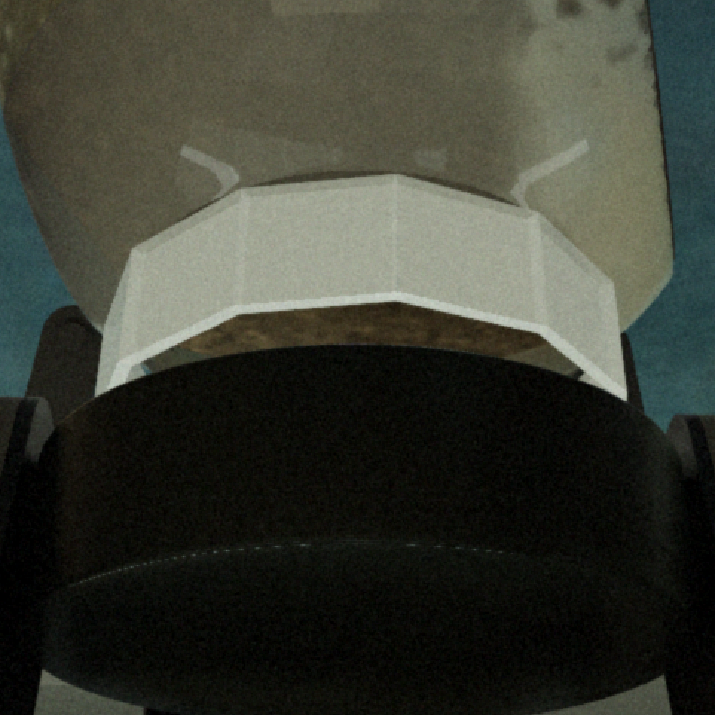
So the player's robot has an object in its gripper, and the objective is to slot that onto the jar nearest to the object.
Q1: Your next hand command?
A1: Swing the object's tail end 4° toward the camera, pivoting on its leading end. Move the object 3.6 mm away from the camera. Then push it straight on.
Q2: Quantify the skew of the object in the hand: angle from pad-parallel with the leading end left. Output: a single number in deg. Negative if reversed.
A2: 0
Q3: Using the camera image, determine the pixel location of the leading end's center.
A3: (364, 496)
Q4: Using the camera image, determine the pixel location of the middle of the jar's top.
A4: (364, 448)
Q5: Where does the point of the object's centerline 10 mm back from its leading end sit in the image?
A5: (363, 589)
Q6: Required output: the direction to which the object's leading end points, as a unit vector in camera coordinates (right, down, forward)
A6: [-0.02, -0.89, 0.45]
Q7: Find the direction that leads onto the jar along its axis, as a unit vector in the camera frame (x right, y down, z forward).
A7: [-0.03, -0.86, 0.51]
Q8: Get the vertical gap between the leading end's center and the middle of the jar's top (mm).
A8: 7.6
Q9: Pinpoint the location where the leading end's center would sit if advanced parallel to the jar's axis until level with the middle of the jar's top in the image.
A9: (364, 432)
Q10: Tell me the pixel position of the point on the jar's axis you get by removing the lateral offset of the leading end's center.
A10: (365, 511)
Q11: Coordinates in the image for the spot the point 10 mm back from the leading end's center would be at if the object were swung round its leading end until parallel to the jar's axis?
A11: (365, 586)
